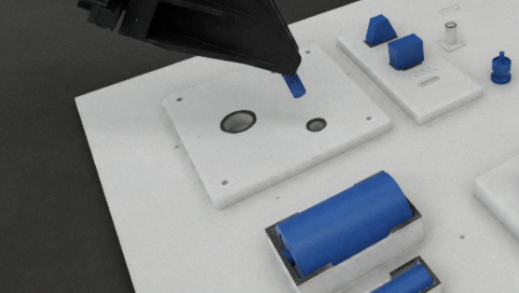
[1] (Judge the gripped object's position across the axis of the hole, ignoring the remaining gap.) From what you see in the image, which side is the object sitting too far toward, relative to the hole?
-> The left
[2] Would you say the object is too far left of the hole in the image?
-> Yes
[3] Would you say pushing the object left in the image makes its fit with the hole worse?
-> Yes
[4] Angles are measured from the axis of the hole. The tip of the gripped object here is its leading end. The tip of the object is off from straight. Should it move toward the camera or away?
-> away
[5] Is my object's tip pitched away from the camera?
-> No.
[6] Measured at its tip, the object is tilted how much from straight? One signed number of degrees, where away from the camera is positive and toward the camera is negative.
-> -10°
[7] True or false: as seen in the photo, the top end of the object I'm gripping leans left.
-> True
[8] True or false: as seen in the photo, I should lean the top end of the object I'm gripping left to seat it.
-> False
